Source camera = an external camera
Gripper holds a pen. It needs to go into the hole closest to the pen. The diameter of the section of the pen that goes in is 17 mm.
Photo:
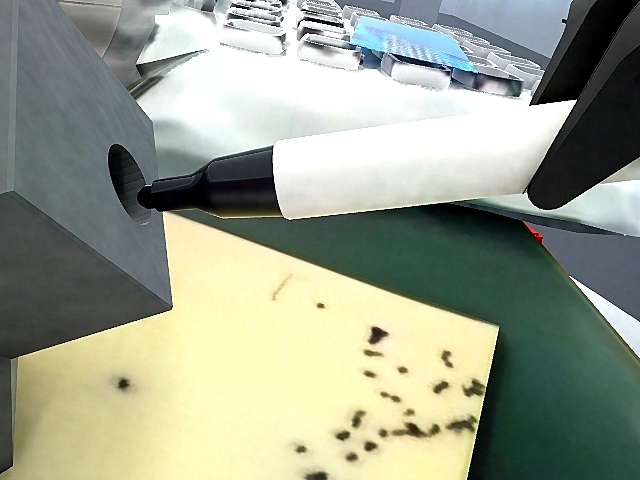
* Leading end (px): [138, 198]
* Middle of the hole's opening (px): [130, 184]
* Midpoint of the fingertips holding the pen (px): [522, 190]
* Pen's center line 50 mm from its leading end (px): [362, 170]
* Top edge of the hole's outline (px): [115, 143]
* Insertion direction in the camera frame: [-0.95, 0.30, 0.11]
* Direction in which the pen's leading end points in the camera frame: [-0.99, 0.11, 0.13]
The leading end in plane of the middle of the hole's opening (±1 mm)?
Yes
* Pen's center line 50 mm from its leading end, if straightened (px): [353, 127]
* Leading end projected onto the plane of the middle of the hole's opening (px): [134, 199]
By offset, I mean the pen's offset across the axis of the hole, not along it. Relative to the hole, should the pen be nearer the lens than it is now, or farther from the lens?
Farther
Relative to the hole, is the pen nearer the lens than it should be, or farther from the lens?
Nearer
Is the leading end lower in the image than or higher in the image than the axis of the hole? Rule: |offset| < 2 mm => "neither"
Lower
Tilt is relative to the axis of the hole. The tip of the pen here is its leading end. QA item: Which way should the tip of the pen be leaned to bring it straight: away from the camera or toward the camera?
The tip should be leaned 3° toward the camera.
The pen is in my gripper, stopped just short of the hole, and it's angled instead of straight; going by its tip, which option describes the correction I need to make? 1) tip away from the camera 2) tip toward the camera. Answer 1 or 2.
2
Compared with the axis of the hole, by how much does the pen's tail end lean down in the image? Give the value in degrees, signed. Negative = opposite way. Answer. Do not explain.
10
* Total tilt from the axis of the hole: 11°
